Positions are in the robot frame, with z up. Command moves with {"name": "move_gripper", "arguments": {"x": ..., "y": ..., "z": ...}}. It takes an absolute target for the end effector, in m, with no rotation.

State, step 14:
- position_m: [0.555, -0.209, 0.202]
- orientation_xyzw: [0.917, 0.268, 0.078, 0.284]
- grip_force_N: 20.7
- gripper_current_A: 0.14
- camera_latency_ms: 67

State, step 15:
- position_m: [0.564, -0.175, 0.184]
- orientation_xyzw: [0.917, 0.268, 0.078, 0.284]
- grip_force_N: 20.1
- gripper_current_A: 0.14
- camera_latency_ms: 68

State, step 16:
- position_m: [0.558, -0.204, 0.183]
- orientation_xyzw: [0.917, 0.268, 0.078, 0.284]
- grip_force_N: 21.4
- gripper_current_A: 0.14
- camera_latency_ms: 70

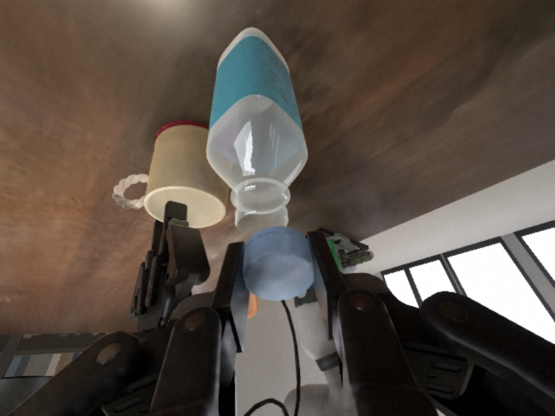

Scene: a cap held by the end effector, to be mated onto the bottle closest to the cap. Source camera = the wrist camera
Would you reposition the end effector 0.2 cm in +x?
{"name": "move_gripper", "arguments": {"x": 0.560, "y": -0.204, "z": 0.183}}
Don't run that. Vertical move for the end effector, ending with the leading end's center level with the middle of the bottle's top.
{"name": "move_gripper", "arguments": {"x": 0.558, "y": -0.204, "z": 0.168}}
